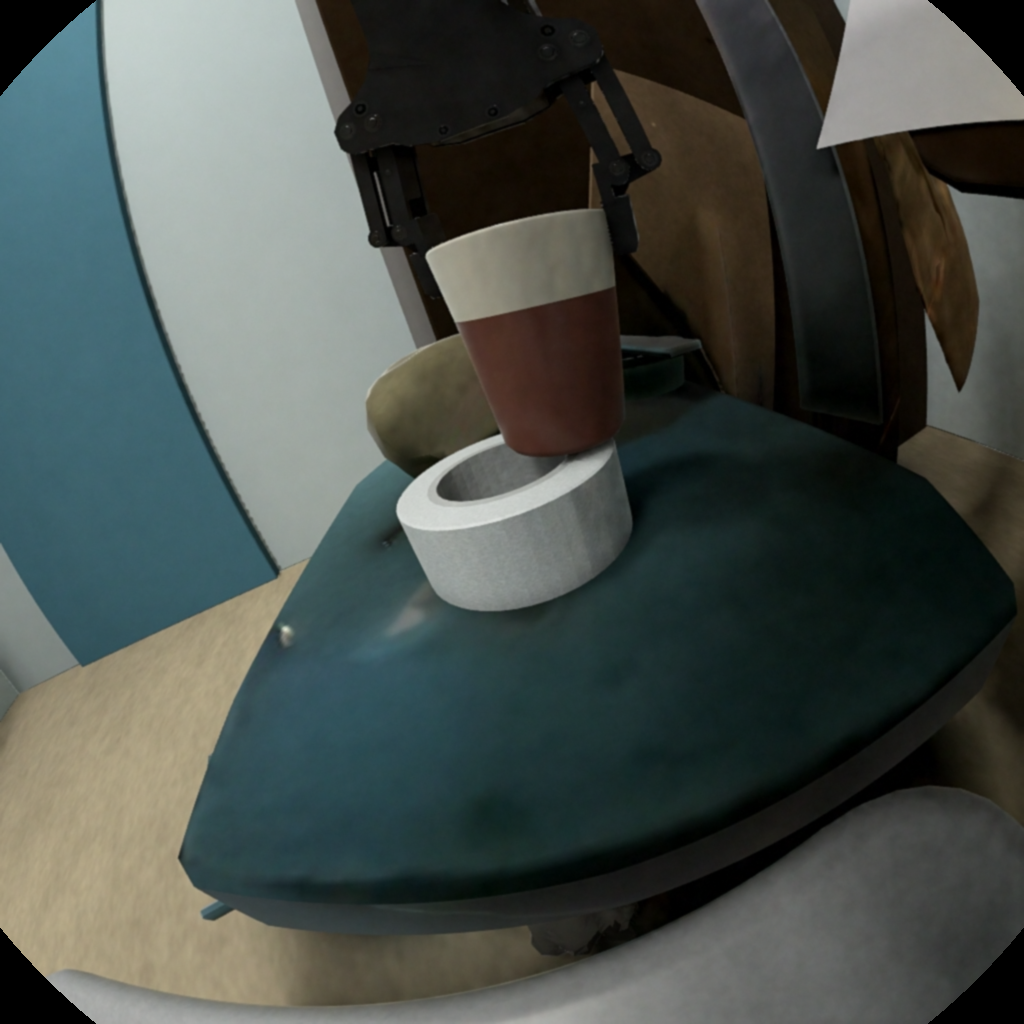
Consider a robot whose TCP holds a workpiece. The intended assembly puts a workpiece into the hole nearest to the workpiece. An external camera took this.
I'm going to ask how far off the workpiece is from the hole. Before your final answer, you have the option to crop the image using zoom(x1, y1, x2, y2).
zoom(310, 80, 800, 570)
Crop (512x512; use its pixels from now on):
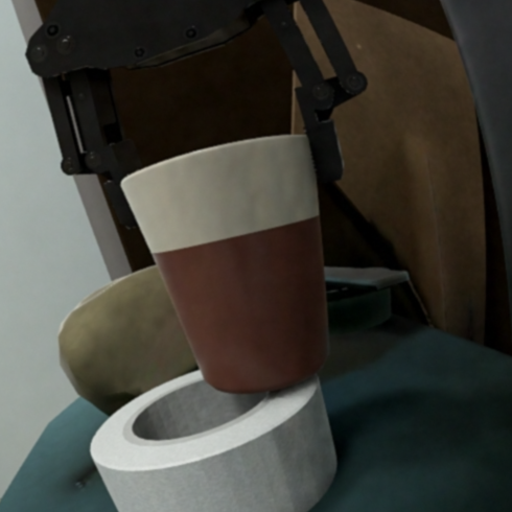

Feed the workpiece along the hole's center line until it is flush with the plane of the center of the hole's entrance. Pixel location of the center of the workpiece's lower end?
(269, 376)

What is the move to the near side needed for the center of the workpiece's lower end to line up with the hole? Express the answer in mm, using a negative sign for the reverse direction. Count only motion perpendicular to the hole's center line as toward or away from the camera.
4.3

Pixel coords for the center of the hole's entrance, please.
(200, 403)

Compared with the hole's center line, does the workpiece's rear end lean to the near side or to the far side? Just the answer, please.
near side

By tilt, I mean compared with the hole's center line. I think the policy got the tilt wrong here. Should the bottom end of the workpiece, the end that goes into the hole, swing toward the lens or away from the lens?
toward

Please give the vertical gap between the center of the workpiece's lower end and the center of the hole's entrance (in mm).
3.5

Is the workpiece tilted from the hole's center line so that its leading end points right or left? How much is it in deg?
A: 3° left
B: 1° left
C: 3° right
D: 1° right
A

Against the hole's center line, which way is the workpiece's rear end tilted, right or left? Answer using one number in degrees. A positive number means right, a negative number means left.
3

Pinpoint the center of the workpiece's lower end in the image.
(267, 368)

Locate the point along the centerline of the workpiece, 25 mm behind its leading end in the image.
(251, 301)

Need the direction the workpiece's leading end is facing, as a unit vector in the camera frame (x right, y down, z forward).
[0.25, 0.84, 0.48]

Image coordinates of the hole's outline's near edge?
(202, 432)
